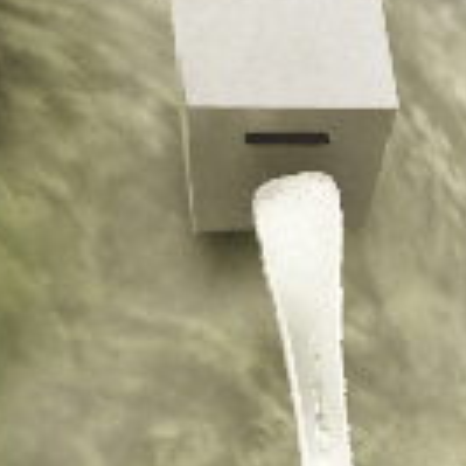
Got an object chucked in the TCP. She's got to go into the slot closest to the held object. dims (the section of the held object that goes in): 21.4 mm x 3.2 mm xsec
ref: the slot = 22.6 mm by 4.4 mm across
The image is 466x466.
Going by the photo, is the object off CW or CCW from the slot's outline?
It's off 14° CCW.
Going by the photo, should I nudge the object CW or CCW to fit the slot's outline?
Nudge it 14° CW.
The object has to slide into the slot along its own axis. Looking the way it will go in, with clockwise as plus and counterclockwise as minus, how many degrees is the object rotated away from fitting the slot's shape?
-14°
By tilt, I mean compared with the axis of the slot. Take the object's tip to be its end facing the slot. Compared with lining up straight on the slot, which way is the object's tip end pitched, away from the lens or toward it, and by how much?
Away from the lens, 20°
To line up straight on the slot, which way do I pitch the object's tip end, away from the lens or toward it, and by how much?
Toward the lens, 20°
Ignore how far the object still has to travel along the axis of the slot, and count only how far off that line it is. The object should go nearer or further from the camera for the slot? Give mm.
Further, 2.6 mm.
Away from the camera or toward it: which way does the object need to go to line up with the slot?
away
